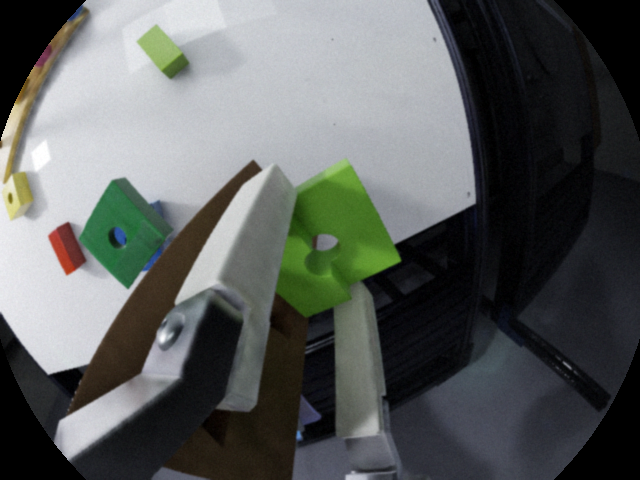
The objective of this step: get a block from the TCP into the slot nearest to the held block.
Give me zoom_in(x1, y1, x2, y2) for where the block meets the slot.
zoom_in(140, 150, 420, 430)
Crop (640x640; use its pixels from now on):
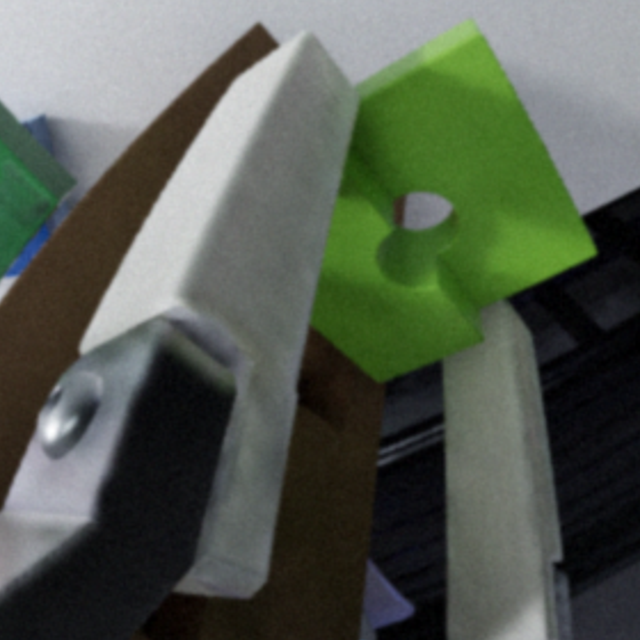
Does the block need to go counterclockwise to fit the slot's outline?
No
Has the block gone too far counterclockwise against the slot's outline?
Yes
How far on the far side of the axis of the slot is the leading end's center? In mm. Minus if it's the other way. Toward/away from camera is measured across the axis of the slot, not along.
+9
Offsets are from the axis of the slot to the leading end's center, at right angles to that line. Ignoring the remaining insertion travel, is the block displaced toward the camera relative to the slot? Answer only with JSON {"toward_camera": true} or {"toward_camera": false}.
{"toward_camera": false}
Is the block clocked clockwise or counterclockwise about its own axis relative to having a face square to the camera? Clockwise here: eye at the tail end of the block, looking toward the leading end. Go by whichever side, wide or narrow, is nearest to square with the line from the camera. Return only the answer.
Counterclockwise
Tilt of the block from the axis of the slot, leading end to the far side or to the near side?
Near side
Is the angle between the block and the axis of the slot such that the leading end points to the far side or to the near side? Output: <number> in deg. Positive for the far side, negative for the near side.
-6
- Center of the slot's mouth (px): (259, 327)
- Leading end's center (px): (305, 283)
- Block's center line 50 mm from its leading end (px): (505, 183)
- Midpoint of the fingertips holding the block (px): (409, 221)
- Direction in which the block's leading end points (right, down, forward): [-0.85, 0.44, 0.28]
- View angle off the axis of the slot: 47 deg
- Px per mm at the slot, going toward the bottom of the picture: 4.5
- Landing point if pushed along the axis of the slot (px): (274, 300)
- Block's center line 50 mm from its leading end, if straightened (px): (498, 177)
